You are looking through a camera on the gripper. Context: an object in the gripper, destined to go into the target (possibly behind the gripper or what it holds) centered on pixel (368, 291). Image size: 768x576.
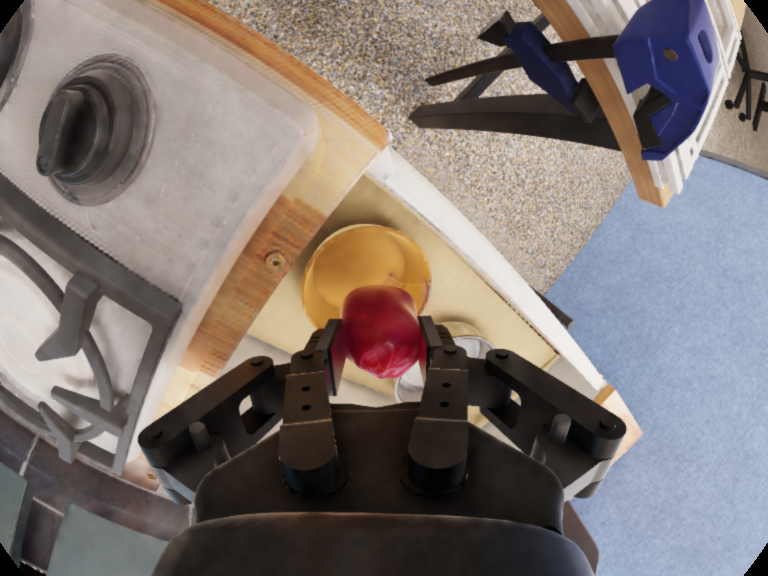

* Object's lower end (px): [377, 315]
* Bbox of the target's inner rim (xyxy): [304, 230, 428, 342]
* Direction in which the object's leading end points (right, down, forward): [-0.15, -0.46, 0.88]
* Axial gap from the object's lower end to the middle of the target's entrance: 26.0 mm
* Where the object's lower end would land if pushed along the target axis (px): [367, 293]
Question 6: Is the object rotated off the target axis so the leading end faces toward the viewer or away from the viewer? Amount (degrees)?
3 deg away
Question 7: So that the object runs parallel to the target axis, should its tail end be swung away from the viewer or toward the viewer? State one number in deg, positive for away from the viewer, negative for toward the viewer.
3
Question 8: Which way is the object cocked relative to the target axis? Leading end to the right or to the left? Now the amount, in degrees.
6 deg right
